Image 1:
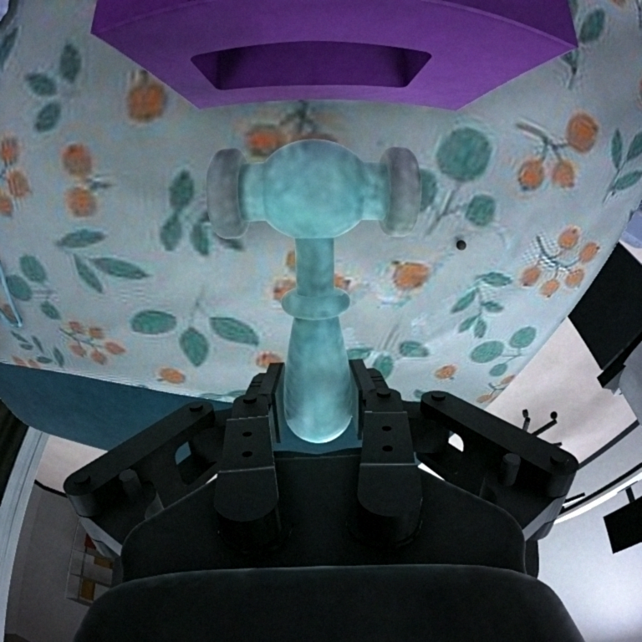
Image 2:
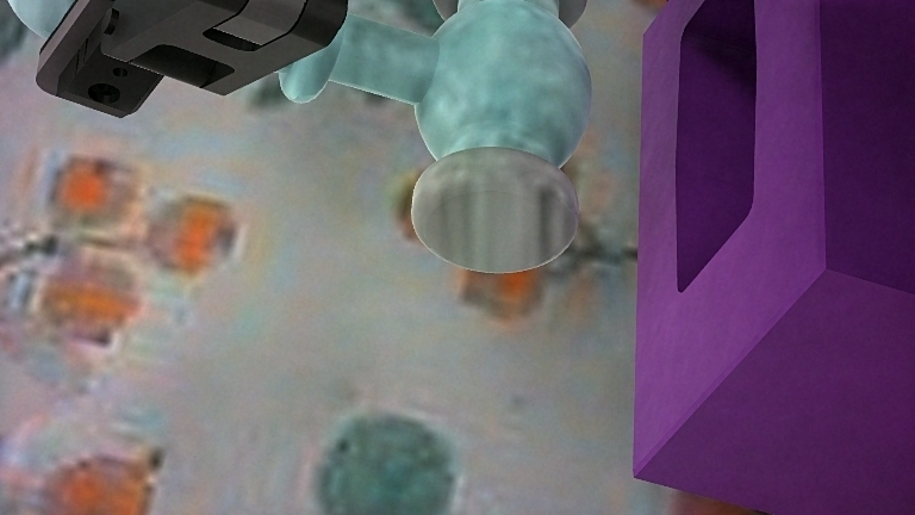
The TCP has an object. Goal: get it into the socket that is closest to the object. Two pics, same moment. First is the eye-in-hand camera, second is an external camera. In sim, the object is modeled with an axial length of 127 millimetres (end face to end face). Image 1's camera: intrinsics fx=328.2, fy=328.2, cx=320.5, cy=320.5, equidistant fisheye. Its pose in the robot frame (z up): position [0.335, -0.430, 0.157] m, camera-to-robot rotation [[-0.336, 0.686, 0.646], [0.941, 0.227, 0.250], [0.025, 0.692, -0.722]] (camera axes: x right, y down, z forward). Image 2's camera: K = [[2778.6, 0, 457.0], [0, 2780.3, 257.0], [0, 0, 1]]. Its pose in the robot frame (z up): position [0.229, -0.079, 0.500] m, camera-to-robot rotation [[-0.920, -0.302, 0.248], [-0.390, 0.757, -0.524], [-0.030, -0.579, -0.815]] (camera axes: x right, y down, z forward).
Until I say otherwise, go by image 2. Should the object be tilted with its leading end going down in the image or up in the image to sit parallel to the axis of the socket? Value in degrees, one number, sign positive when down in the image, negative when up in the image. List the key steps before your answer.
Leading end at [583, 119]
50 mm back along its center line: [363, 53]
If it were straight, that would be at [363, 53]
The difference has a component of 0.5 px up in the image
At about 4.83 px/mm, that's 0.5 / 4.83 = 0.1 mm
Its rear end leans asin(0.1 / 50) = 0° that way
So: 0

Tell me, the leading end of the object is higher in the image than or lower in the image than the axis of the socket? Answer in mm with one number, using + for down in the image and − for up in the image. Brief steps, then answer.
Leading end at [583, 119], socket at [715, 115]
Gap along the axis ≈ 24.6 mm
Pushed straight in, it lands at [688, 151]
Its miss has a component of 41.6 px down in the image
Scale that way ≈ 4.7 px/mm
Offset = 41.6 / 4.7 = 8.9 mm
So: 8.9

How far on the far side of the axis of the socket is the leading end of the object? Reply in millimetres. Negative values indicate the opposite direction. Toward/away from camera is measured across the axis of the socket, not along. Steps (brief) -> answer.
Image 2: leading end at [583, 119], socket at [715, 115]
Image 1: leading end at [312, 140], socket at [311, 66]
Let g be the gap along the axis, d the offset away from image 2's camera, and s the offset downward in image 2
s ≈ 8.8 mm
In image 2 it looks 26.4 mm out along the axis: 0.94 g + 0.35 d = 26.4
In image 1 it looks 0.5 mm across the axis (right is positive): -0.65 d + 0.76 s = 0.5
Solving: g = 24.5 mm, d = 9.5 mm
So: 9.5

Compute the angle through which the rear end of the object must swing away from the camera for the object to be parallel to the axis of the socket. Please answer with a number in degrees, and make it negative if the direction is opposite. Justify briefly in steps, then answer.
Leading end at [583, 119]
50 mm back along its center line: [363, 53]
If it were straight, that would be at [363, 53]
The difference has a component of 0.1 px closer to the camera
At about 1.08 px/mm, that's 0.1 / 1.08 = 0.1 mm
Its rear end leans asin(0.1 / 50) = 0° that way
So: 0
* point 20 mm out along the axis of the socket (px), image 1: [311, 119]
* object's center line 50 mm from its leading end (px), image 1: [314, 273]
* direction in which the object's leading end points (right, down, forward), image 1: [-0.01, -0.94, -0.34]
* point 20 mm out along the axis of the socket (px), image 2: [629, 89]
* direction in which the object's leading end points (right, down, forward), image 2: [0.92, 0.26, 0.28]
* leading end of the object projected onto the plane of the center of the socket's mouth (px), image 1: [312, 79]
